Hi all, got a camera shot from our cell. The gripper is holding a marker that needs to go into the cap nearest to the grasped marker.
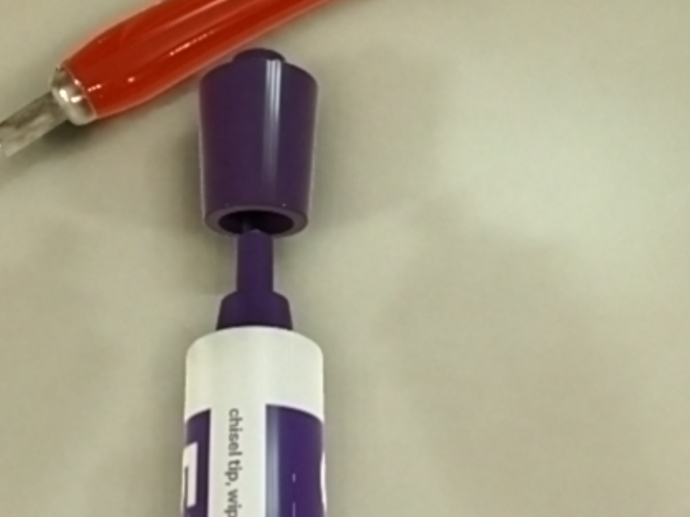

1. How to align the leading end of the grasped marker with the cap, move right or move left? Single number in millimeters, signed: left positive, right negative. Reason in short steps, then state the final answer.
Leading end at (255, 229), cap at (255, 223)
Gap along the axis ≈ 3.8 mm
Pushed straight in, it lands at (255, 204)
Its miss has a component of 0.6 px left
Scale that way ≈ 7.06 px/mm
Offset = 0.6 / 7.06 = 0.1 mm
Answer: -0.1
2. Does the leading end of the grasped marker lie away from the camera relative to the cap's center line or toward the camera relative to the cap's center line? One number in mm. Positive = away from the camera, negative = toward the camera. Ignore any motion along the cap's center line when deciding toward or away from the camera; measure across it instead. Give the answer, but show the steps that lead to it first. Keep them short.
Leading end at (255, 229), cap at (255, 223)
Gap along the axis ≈ 3.8 mm
Pushed straight in, it lands at (255, 204)
Its miss has a component of 19.5 px toward the camera
Scale that way ≈ 2.52 px/mm
Offset = 19.5 / 2.52 = 7.7 mm
Answer: -7.7
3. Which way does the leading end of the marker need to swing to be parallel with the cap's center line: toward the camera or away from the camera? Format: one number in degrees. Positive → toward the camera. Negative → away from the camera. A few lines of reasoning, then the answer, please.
If it were straight, the marker would be seen about 70° from end-on
It's seen about 56° from end-on
Its back end leans 70 - 56 = 14° toward the camera, so its leading end points away from the camera
Answer: +14
